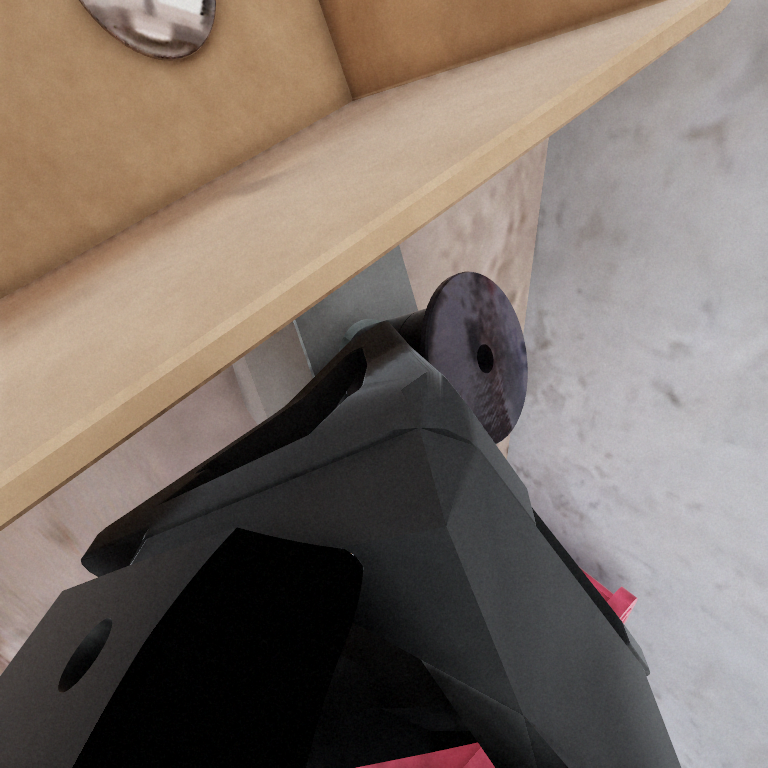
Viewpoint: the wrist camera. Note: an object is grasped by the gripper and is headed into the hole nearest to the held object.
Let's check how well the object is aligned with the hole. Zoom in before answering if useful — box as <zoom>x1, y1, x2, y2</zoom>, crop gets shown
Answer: <zoom>190, 210, 520, 540</zoom>
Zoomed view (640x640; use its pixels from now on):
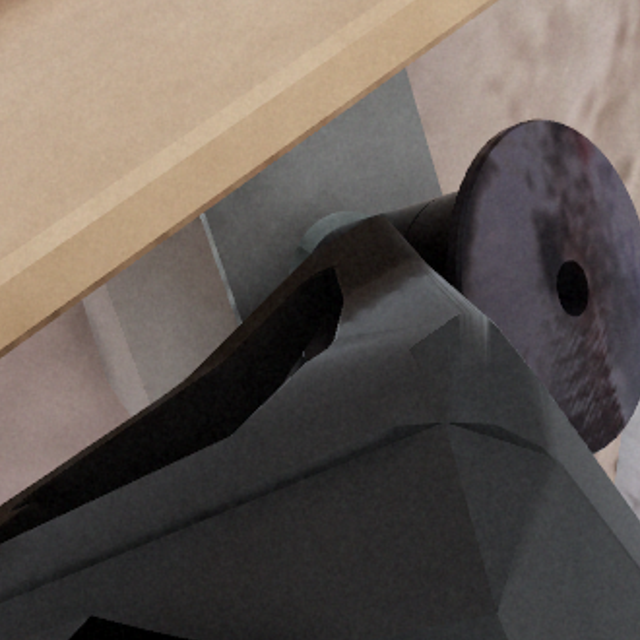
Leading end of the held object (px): [369, 316]
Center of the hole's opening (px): [363, 305]
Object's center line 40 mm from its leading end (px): [551, 291]
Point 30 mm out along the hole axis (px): [486, 280]
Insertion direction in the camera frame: [-0.70, 0.11, 0.70]
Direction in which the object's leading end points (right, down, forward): [-0.66, 0.07, 0.74]
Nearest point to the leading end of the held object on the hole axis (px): [387, 300]
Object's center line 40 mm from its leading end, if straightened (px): [559, 281]
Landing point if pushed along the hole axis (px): [345, 321]
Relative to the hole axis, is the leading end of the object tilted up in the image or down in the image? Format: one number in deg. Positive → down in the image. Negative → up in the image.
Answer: -2
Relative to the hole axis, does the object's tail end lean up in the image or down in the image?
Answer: Down
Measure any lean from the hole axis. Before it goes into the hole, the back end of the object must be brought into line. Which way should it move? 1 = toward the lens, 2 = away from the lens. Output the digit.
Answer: 2
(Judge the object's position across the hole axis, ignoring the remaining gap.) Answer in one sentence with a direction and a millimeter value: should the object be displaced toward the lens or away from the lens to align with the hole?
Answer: It should be displaced 5.6 mm away from the lens.
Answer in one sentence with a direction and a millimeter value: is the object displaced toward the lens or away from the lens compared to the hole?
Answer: It is displaced 5.6 mm toward the lens.
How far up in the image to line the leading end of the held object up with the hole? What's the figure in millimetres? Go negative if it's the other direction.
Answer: 2.4
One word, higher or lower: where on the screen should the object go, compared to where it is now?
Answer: higher
